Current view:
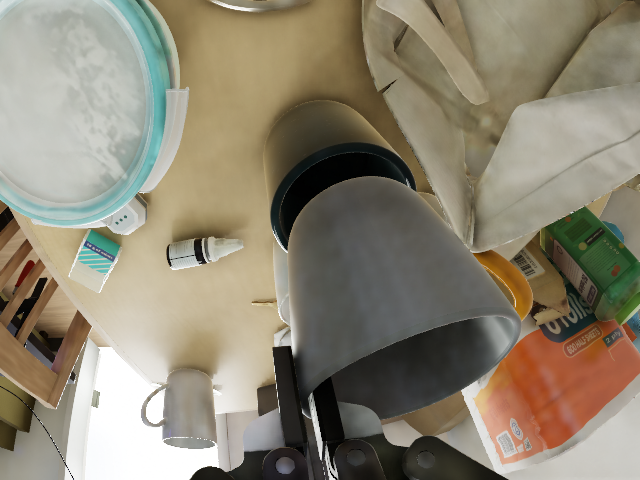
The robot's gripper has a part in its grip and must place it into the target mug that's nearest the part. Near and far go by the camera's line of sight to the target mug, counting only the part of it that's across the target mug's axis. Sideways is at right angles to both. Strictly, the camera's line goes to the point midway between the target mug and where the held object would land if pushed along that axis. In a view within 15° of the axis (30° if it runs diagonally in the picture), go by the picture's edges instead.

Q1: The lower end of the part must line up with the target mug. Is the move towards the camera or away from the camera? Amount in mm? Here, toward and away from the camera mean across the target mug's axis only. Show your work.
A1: Leading end at (359, 237), target mug at (347, 215)
Gap along the axis ≈ 29.5 mm
Pushed straight in, it lands at (345, 205)
Its miss has a component of 9.9 px towards the camera
Scale that way ≈ 1.27 px/mm
Offset = 9.9 / 1.27 = 7.8 mm
Answer: 7.8 mm away
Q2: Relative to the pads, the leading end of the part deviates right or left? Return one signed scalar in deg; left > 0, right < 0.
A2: +1
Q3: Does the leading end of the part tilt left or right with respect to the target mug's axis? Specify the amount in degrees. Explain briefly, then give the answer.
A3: Leading end at (359, 237)
50 mm back along its center line: (390, 312)
If it were straight, that would be at (392, 312)
The difference has a component of 1.5 px left
At about 2.35 px/mm, that's 1.5 / 2.35 = 0.6 mm
Its back end leans asin(0.6 / 50) = 1° that way, so its leading end points right
Answer: 1° right
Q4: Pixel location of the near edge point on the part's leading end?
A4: (335, 182)
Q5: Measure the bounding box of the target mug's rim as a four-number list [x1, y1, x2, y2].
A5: [278, 152, 411, 264]
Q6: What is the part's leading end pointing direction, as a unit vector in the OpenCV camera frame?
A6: [-0.18, -0.65, 0.74]
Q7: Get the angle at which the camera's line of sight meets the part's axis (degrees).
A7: 44
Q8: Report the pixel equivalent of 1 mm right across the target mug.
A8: 1.6
